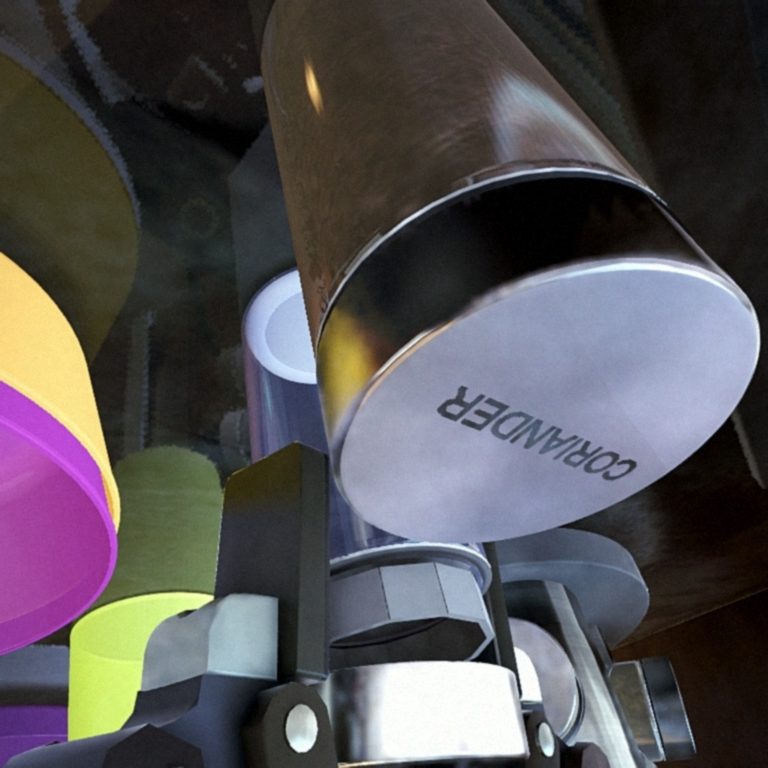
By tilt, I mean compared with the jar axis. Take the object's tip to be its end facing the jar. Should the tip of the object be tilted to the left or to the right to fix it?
The tip should be tilted to the left.
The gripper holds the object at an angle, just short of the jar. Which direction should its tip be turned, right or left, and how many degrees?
Left, 7 degrees
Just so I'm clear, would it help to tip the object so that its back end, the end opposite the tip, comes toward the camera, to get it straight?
Yes
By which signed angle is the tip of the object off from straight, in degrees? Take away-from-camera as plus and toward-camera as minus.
-6°
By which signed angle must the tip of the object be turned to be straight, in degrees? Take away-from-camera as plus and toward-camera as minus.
+6°
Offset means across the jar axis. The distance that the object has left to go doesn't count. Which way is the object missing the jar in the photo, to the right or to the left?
It's missing it to the left.
